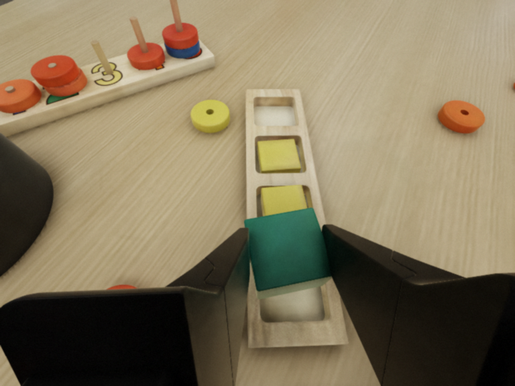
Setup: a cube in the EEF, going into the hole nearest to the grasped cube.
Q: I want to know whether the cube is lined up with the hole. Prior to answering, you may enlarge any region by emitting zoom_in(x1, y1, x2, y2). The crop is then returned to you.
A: zoom_in(180, 180, 340, 340)
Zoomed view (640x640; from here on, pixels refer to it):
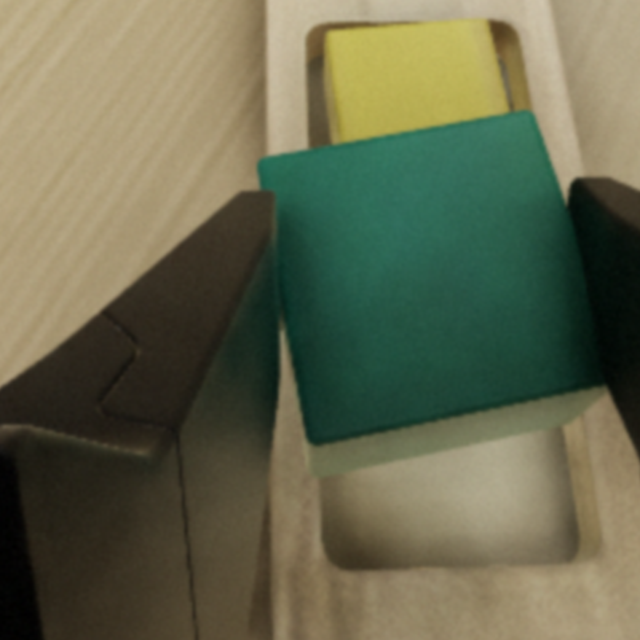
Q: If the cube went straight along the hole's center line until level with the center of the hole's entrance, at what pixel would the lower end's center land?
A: (394, 368)
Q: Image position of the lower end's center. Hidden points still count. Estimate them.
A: (411, 323)
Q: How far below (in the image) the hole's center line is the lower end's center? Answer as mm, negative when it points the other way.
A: -7.1
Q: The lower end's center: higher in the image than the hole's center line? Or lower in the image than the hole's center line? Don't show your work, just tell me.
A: Higher
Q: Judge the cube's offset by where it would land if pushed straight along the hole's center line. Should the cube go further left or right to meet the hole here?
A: right
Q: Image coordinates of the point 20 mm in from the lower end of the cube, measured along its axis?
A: (427, 273)
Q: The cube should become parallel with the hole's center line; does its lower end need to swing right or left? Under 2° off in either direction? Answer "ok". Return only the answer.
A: ok
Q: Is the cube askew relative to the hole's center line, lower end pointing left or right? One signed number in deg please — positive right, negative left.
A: 1
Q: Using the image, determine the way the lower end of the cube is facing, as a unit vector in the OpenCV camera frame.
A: [0.00, 0.52, 0.86]
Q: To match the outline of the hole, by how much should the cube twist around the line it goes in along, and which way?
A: Clockwise, 9°.
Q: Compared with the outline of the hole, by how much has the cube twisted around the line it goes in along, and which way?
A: Anticlockwise, 9°.
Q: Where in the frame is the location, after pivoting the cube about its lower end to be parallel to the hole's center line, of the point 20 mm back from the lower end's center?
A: (430, 274)
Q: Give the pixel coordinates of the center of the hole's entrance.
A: (450, 418)
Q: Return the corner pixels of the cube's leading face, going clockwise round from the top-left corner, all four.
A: (264, 232), (500, 187), (575, 424), (308, 481)
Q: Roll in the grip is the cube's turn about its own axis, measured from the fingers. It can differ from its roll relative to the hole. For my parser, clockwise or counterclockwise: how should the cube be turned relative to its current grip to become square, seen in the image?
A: clockwise
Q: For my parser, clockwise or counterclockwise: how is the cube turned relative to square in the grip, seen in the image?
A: counterclockwise
